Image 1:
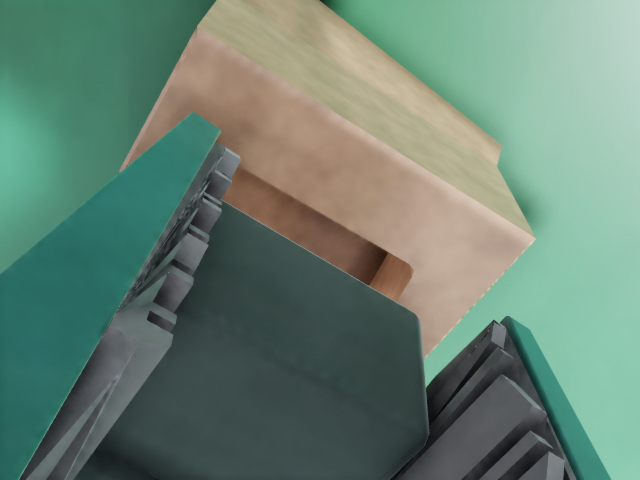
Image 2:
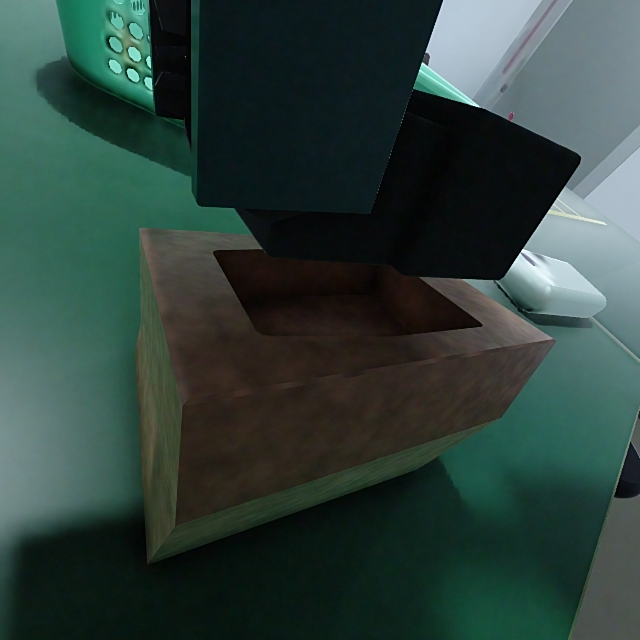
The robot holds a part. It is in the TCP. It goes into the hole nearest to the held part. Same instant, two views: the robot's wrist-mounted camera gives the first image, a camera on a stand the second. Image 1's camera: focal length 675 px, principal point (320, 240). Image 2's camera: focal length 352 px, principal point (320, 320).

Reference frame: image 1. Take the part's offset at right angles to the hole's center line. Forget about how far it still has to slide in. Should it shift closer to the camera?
No

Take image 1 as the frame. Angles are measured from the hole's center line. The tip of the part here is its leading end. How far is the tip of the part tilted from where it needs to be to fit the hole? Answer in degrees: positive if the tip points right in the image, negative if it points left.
+4°

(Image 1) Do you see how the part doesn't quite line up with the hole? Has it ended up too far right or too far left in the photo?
It's ended up too far left.

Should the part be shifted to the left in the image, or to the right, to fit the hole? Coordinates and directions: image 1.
It should be shifted to the right.

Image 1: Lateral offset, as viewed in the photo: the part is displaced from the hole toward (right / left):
Left
